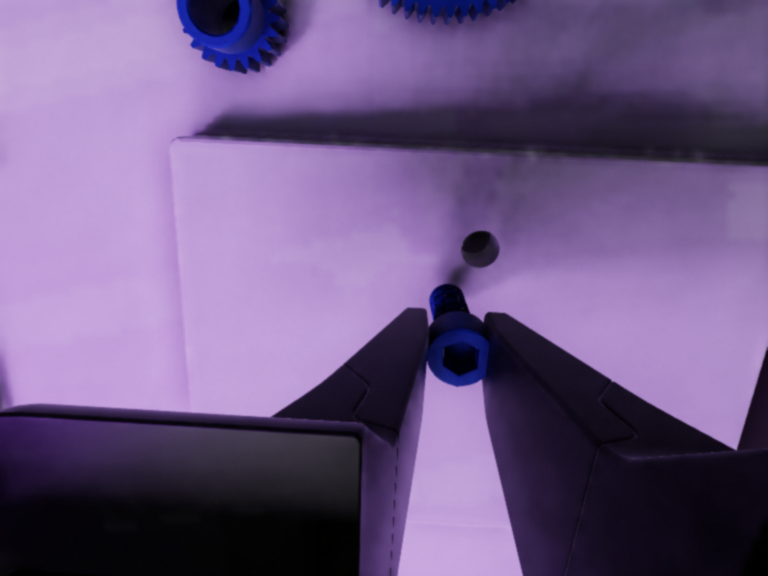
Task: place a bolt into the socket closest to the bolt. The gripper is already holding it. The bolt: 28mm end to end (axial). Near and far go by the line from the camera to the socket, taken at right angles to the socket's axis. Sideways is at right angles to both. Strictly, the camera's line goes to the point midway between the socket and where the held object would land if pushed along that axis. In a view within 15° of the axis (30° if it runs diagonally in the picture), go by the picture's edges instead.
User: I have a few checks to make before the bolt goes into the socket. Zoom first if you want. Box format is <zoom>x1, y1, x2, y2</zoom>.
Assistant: <zoom>370, 170, 570, 370</zoom>
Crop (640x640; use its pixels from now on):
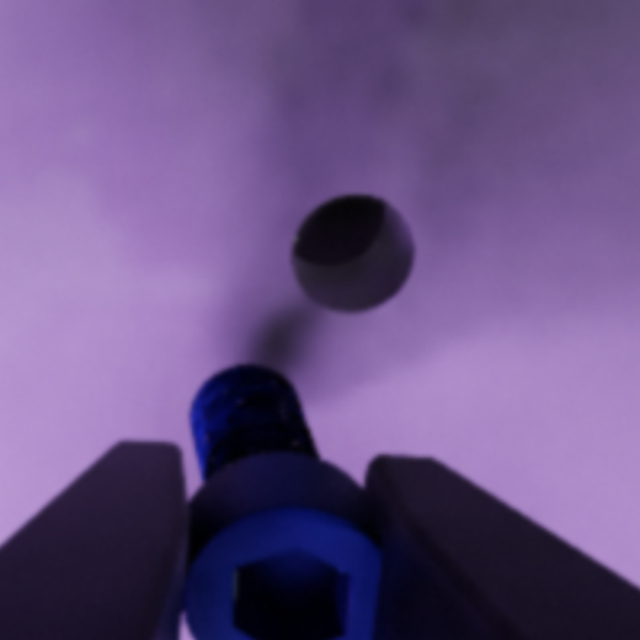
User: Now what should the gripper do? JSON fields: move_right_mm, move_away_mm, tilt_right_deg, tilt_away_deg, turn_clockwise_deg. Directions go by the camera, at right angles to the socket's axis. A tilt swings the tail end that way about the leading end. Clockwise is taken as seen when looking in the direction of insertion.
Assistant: {"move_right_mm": 11.8, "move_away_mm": -6.9, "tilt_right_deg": 3, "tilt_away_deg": -4, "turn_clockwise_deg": 0}
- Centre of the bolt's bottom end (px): [245, 412]
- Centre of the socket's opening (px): [353, 254]
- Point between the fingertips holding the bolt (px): [247, 526]
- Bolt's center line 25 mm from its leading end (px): [267, 576]
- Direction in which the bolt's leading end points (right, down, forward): [0.06, -0.38, 0.92]
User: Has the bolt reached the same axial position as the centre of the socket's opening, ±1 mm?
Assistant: No
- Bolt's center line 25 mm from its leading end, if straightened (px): [278, 547]
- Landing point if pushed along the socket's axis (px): [239, 390]
